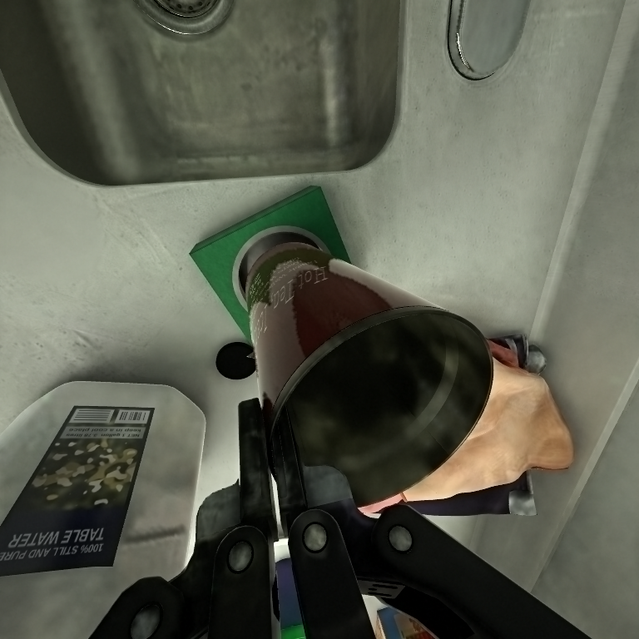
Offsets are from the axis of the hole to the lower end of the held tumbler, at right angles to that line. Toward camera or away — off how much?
3.3 mm away from the camera.
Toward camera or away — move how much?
3.3 mm toward the camera.
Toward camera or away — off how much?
3.3 mm away from the camera.
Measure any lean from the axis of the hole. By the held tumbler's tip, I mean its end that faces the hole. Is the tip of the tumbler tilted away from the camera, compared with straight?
No
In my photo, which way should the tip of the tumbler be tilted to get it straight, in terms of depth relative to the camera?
Away from the camera
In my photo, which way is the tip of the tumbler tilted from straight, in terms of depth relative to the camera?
Toward the camera
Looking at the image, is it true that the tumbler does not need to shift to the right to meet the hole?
Yes
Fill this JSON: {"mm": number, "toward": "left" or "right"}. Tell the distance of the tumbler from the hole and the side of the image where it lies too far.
{"mm": 1.6, "toward": "right"}
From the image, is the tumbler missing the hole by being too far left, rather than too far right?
No
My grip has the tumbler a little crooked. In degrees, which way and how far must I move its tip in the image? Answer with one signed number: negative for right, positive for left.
-5.1°
